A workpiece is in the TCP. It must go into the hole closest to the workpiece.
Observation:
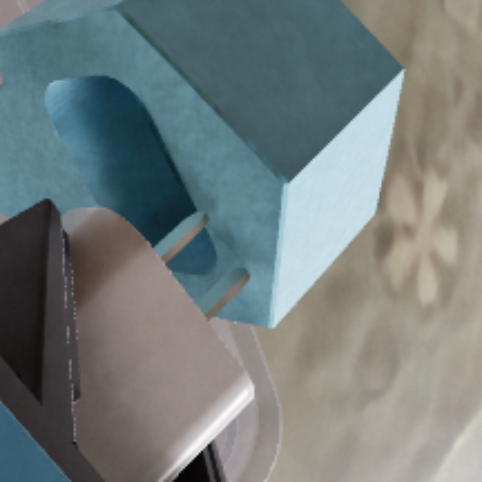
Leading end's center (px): (225, 242)
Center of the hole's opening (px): (129, 179)
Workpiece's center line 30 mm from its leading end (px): (101, 360)
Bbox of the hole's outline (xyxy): [45, 76, 215, 275]
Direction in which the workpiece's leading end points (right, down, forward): [0.70, -0.67, 0.26]
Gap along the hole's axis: 1 mm
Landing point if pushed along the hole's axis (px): (229, 237)

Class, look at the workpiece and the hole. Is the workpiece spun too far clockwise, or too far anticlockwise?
anticlockwise

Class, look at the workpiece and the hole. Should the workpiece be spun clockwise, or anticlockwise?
clockwise

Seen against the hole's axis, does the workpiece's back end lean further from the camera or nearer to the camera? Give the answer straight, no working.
Further

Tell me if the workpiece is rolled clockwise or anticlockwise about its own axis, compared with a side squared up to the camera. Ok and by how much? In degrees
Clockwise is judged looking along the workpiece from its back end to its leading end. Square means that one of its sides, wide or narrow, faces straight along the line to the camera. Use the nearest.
Clockwise, 21 deg

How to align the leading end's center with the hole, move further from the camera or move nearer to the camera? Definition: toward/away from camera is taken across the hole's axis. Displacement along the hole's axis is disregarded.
Further

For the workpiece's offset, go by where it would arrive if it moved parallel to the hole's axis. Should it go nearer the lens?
No

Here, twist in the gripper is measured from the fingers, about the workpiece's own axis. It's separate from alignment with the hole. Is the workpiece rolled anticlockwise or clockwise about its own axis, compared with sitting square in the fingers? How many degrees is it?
Anticlockwise, 12 deg
